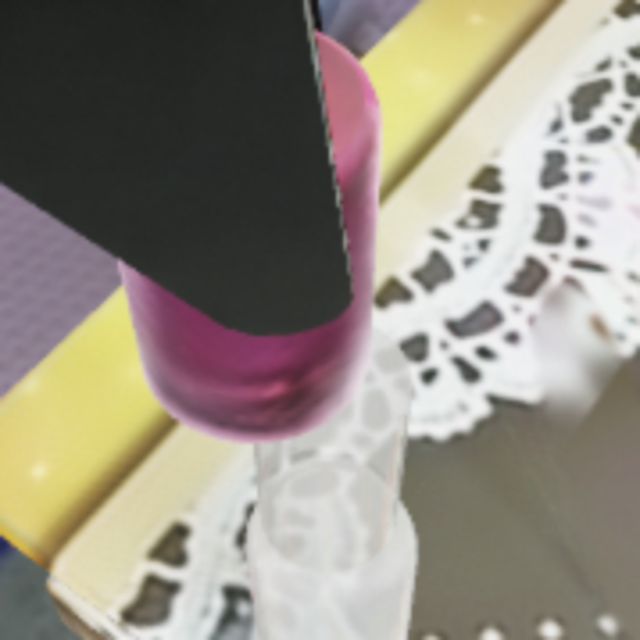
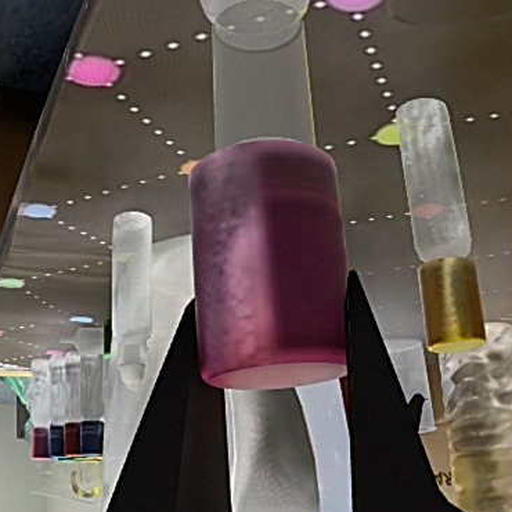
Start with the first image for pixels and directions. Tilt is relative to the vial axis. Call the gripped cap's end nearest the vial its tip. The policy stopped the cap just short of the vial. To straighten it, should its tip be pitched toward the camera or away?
Its tip should be pitched away from the camera.

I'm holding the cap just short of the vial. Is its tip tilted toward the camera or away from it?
Toward the camera.

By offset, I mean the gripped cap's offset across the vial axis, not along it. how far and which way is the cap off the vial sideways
5.5 mm left
